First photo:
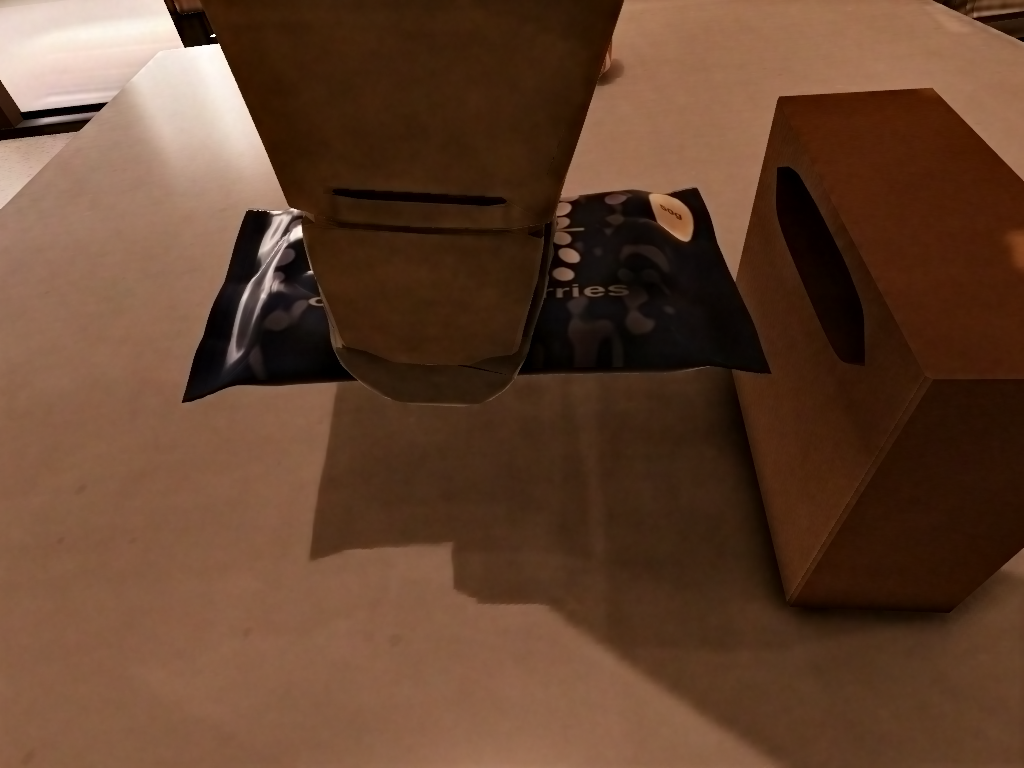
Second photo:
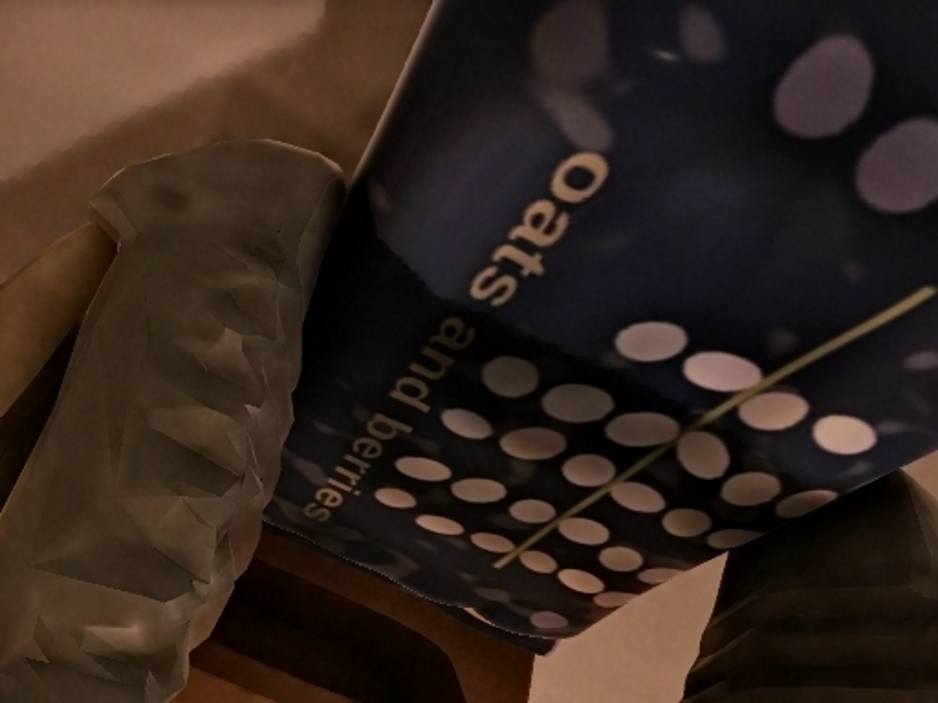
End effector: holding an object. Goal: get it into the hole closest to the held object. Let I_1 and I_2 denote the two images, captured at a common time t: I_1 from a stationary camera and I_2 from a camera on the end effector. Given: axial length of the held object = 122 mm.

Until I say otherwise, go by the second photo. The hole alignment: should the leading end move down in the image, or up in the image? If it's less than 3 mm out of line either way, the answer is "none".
down
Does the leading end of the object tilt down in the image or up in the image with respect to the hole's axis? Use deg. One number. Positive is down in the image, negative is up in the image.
-1
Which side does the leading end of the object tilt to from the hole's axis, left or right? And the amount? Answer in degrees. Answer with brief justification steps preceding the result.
Leading end at (372, 579)
50 mm back along its center line: (522, 446)
If it were straight, that would be at (549, 446)
The difference has a component of 27.9 px left
At about 7.25 px/mm, that's 27.9 / 7.25 = 3.8 mm
Its tail end leans asin(3.8 / 50) = 4° that way, so its leading end points right
Answer: 4 degrees right
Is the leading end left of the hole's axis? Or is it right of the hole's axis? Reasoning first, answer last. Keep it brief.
Leading end at (372, 579), hole at (305, 628)
Gap along the axis ≈ 15.0 mm
Pushed straight in, it lands at (337, 606)
Its miss has a component of 28.7 px right
Scale that way ≈ 5.39 px/mm
Offset = 28.7 / 5.39 = 5.3 mm
Answer: right
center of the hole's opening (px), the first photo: (812, 251)
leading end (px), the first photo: (730, 265)
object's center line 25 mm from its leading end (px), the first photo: (618, 269)
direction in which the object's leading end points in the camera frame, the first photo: [1.00, -0.03, -0.04]
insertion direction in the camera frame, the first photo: [0.99, 0.00, -0.12]
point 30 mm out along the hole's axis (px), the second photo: (380, 572)
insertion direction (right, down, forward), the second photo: [-0.51, 0.53, 0.67]
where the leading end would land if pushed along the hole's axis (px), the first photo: (800, 263)
